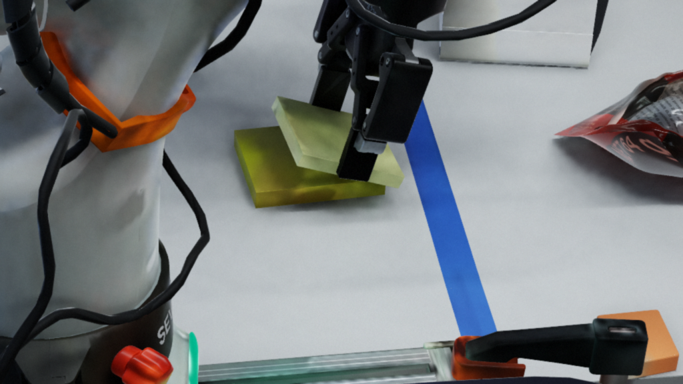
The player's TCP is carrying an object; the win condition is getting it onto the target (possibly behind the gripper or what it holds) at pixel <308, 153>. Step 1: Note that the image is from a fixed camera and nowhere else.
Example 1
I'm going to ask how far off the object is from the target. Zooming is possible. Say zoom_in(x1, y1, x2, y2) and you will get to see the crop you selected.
zoom_in(180, 20, 500, 340)
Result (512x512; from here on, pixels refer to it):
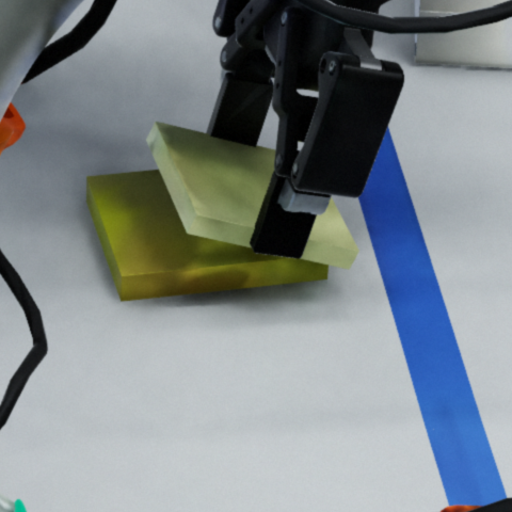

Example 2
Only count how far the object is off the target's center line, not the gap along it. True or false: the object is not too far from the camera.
True

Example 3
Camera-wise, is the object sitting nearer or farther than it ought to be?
nearer

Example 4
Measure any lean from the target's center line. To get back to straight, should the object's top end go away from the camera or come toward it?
Toward

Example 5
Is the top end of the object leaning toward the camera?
No
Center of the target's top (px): (206, 214)
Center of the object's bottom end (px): (246, 204)
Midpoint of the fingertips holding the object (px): (242, 218)
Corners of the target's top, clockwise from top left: (85, 175), (286, 156), (330, 254), (120, 276)
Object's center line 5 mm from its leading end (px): (250, 194)
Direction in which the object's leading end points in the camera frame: [-0.38, 0.82, 0.43]
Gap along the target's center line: 16.9 mm
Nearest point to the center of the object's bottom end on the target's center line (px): (207, 181)
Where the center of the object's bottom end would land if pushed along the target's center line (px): (244, 237)
